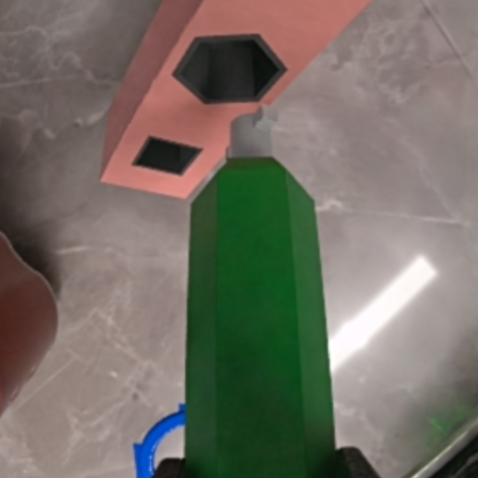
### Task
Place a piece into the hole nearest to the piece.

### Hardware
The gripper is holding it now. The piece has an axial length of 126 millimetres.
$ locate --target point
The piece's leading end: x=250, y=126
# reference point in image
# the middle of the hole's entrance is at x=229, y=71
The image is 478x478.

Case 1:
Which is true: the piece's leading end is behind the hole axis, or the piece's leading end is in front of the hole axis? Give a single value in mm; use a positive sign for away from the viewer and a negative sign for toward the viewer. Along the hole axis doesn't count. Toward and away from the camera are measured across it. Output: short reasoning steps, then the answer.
Leading end at x=250, y=126, hole at x=229, y=71
Gap along the axis ≈ 24.3 mm
Pushed straight in, it lands at x=246, y=66
Its miss has a component of 4.5 px toward the viewer
Scale that way ≈ 2.12 px/mm
Offset = 4.5 / 2.12 = 2.1 mm
Answer: -2.1
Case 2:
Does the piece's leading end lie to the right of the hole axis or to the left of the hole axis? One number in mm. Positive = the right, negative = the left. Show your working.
Leading end at x=250, y=126, hole at x=229, y=71
Gap along the axis ≈ 24.3 mm
Pushed straight in, it lands at x=246, y=66
Its miss has a component of 17.6 px to the right
Scale that way ≈ 3.15 px/mm
Offset = 17.6 / 3.15 = 5.6 mm
Answer: 5.6
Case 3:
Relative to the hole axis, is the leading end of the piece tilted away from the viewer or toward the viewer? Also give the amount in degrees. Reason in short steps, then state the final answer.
If it were straight, the piece would be seen about 53° from end-on
It's seen about 48° from end-on
Its tail end leans 53 - 48 = 5° toward the viewer, so its leading end points away from the viewer
Answer: Away, 5°
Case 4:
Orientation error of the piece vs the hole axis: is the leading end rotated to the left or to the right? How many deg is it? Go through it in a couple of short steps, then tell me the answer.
Leading end at x=250, y=126
50 mm back along its center line: x=255, y=286
If it were straight, that would be at x=259, y=293
The difference has a component of 4.3 px to the left
At about 4.17 px/mm, that's 4.3 / 4.17 = 1.0 mm
Its tail end leans asin(1.0 / 50) = 1° that way, so its leading end points to the right
Answer: Right, 1°
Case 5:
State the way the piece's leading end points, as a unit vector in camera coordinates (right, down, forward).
[-0.02, -0.88, 0.48]
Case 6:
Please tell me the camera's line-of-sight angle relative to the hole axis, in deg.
47°
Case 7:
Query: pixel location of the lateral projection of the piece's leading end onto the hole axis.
x=231, y=131
